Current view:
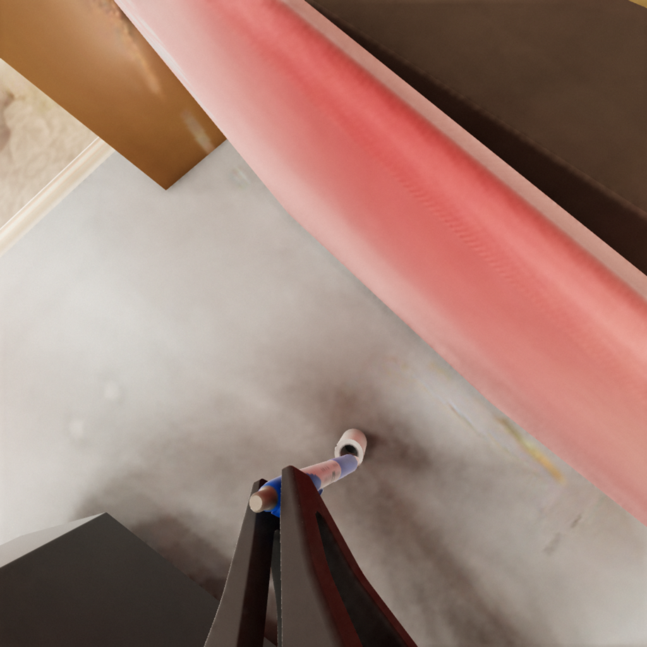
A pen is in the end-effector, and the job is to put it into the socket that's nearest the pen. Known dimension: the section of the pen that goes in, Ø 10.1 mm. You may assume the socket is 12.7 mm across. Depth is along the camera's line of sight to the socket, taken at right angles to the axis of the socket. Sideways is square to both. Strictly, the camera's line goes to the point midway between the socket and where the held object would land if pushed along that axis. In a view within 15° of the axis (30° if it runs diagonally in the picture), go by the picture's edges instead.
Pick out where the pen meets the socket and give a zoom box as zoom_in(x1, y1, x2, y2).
zoom_in(320, 410, 420, 510)
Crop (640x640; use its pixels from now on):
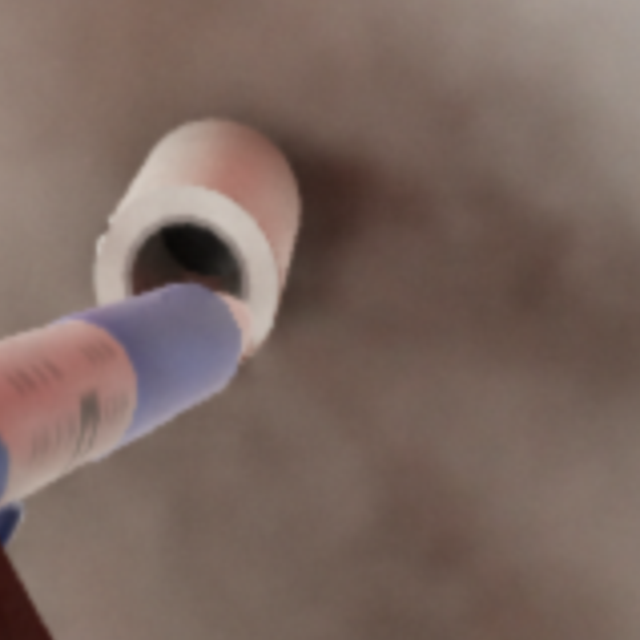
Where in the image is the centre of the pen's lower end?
(233, 321)
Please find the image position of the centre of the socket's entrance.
(186, 281)
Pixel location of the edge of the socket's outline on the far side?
(166, 335)
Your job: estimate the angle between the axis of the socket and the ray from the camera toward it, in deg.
16
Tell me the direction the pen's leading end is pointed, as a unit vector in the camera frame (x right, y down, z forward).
[0.29, 0.29, 0.91]
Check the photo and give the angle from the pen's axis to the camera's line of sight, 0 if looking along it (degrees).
13
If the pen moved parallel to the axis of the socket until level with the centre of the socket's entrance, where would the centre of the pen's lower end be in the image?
(253, 258)
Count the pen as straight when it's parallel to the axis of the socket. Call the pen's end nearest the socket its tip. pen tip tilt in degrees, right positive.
10
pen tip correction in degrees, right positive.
-10
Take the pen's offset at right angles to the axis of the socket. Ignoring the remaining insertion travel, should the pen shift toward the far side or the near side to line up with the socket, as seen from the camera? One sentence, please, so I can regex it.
It should shift toward the far side.
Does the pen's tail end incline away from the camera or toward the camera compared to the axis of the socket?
toward
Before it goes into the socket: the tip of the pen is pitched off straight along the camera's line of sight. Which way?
Away from the lens
